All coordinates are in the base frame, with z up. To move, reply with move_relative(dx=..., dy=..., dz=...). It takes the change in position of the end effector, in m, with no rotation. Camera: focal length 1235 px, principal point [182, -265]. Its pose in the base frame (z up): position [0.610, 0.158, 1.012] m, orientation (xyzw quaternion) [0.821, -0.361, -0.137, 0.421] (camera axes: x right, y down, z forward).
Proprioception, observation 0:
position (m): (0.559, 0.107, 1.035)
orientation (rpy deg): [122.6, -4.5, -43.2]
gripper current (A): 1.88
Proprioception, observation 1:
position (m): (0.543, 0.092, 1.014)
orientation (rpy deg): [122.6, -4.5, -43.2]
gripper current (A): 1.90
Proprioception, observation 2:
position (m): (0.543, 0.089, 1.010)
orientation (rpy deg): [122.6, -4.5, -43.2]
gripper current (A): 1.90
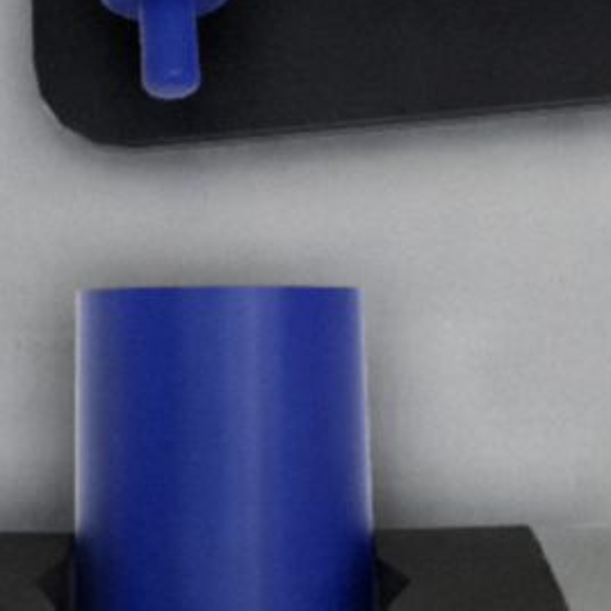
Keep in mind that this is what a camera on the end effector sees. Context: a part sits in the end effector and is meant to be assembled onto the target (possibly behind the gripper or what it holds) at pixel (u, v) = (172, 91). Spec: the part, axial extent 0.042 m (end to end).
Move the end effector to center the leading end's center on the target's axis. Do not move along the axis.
move_relative(dx=-0.004, dy=-0.001, dz=0.000)
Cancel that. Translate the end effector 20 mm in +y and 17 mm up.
move_relative(dx=0.000, dy=0.020, dz=0.017)
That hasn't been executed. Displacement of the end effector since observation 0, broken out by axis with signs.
(-0.016, -0.018, -0.025)
